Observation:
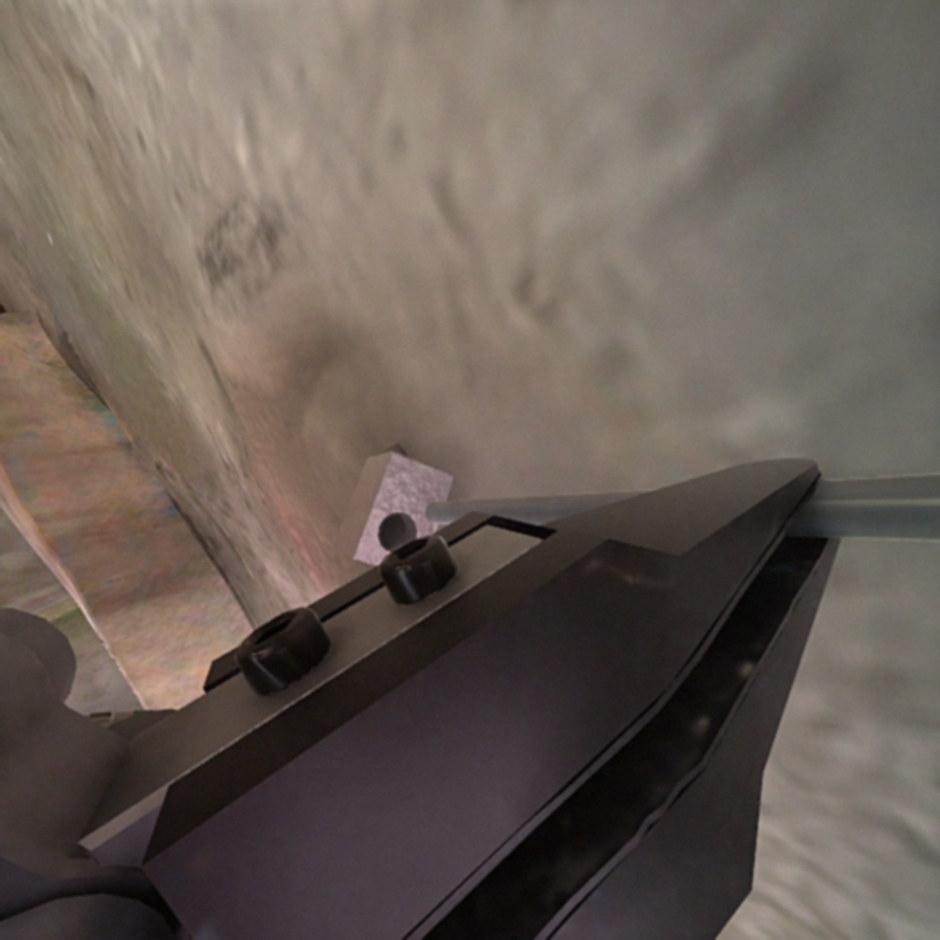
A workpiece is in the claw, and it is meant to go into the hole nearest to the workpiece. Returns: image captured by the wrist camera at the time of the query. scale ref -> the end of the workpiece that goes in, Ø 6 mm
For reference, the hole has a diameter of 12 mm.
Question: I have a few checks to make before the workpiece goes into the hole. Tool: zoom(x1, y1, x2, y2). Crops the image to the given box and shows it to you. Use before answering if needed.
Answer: zoom(320, 440, 490, 610)
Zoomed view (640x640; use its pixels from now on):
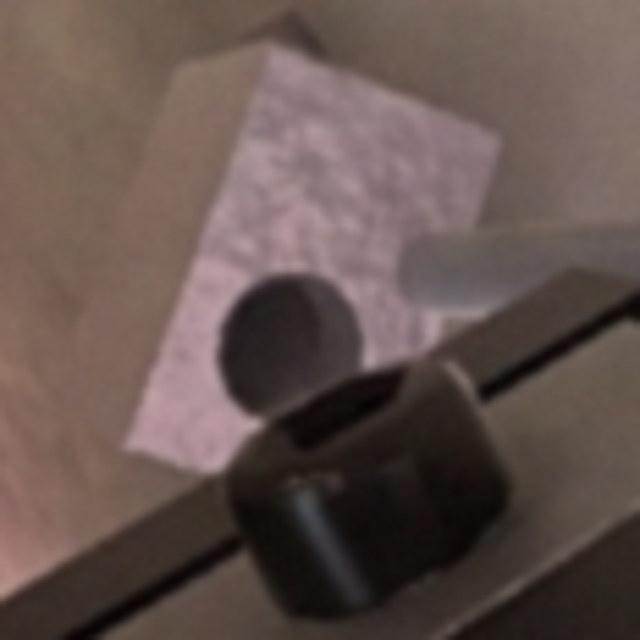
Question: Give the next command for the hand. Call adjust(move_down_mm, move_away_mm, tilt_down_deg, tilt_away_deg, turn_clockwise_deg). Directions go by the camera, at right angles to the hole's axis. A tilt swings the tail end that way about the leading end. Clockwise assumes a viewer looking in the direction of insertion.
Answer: adjust(7.3, -3.8, 4, -6, 0)
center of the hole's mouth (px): [291, 349]
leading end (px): [425, 272]
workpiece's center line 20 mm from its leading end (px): [578, 271]
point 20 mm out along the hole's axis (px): [378, 373]
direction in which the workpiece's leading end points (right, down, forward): [-0.54, 0.09, 0.84]
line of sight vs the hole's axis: 18 deg
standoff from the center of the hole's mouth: 15.1 mm
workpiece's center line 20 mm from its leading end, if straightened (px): [545, 286]
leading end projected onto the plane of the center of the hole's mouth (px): [356, 265]
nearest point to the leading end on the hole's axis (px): [354, 366]
